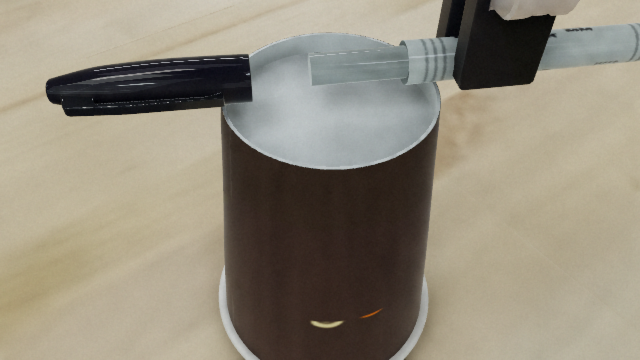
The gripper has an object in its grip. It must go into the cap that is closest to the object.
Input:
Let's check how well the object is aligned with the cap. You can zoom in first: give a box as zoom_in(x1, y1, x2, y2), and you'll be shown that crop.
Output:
zoom_in(230, 0, 440, 210)
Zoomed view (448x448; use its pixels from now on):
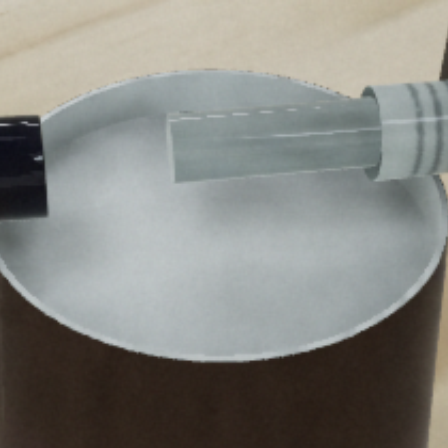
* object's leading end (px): (169, 149)
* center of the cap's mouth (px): (44, 166)
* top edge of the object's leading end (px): (166, 114)
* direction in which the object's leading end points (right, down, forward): [-0.99, 0.10, -0.08]
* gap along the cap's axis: 16.3 mm
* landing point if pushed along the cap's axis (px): (44, 157)
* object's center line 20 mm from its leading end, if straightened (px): (320, 139)
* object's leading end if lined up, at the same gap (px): (174, 158)
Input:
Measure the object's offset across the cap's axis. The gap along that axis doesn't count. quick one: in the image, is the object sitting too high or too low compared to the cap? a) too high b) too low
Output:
a
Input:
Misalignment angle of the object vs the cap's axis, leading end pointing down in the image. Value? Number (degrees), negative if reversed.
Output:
+1.2
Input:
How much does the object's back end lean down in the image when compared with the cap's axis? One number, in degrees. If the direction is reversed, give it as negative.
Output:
-1.2
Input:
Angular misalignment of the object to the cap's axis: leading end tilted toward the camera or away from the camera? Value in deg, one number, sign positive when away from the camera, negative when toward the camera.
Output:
+1.6
